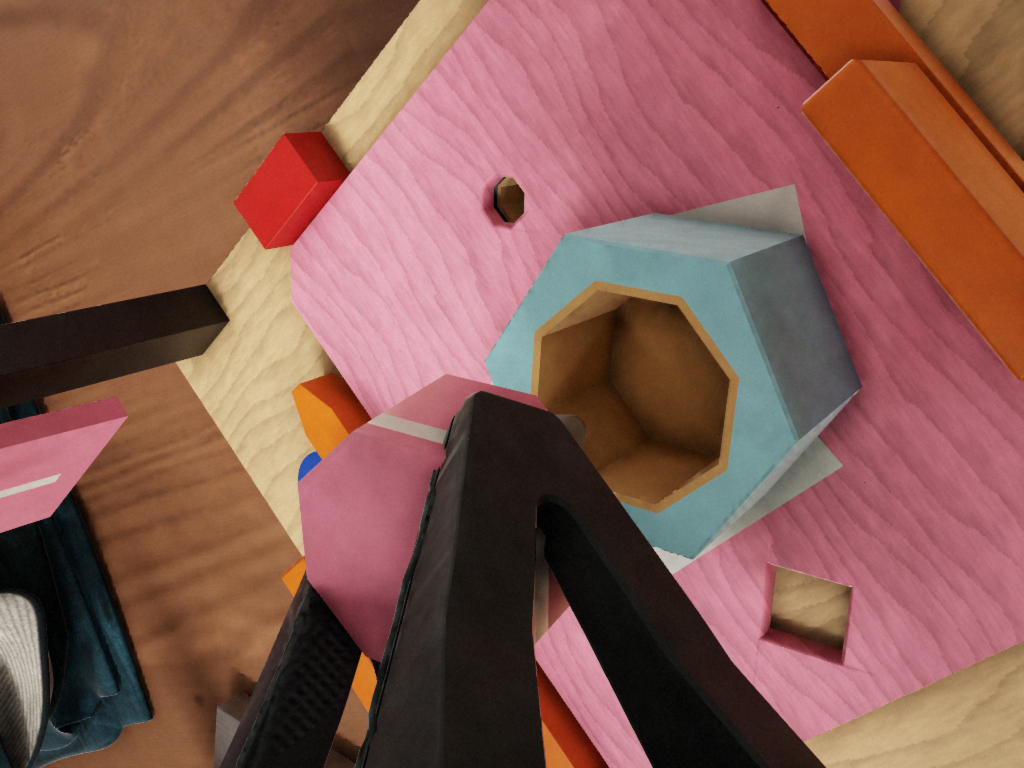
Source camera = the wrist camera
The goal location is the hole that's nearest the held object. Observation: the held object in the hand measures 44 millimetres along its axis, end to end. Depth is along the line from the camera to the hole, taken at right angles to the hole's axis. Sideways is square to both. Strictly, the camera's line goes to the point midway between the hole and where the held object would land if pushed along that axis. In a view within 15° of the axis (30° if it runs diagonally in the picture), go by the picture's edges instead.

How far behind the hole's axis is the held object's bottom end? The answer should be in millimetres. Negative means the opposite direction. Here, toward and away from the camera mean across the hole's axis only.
1.5

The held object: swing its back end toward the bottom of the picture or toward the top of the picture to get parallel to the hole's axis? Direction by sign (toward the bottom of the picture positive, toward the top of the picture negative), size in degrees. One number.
-7

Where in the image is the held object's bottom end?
(574, 426)

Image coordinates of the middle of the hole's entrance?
(627, 398)

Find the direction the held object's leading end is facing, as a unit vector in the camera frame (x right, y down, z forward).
[0.51, -0.35, 0.78]

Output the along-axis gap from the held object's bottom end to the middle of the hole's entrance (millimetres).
14.7

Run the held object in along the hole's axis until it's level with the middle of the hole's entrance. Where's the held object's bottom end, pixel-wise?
(620, 402)
